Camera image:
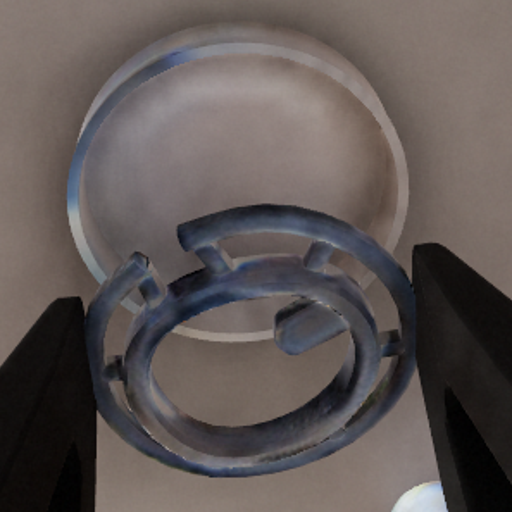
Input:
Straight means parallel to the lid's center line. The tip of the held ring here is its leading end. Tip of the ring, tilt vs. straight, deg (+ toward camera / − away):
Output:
7°
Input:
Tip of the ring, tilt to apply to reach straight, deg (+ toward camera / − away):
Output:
-7°
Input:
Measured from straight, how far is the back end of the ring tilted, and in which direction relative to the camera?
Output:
7°, away from the camera
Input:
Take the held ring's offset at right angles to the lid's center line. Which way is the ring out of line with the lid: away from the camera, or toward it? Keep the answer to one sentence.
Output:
It is out of line away from the camera.
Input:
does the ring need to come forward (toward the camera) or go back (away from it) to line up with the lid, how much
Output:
forward, 1.9 mm
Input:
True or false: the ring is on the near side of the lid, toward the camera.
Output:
False
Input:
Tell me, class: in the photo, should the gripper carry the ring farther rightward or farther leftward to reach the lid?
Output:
It should carry it farther rightward.
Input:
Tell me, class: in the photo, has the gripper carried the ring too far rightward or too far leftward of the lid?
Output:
It has carried it too far leftward.
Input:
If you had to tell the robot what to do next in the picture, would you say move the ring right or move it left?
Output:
I'd say move it right.
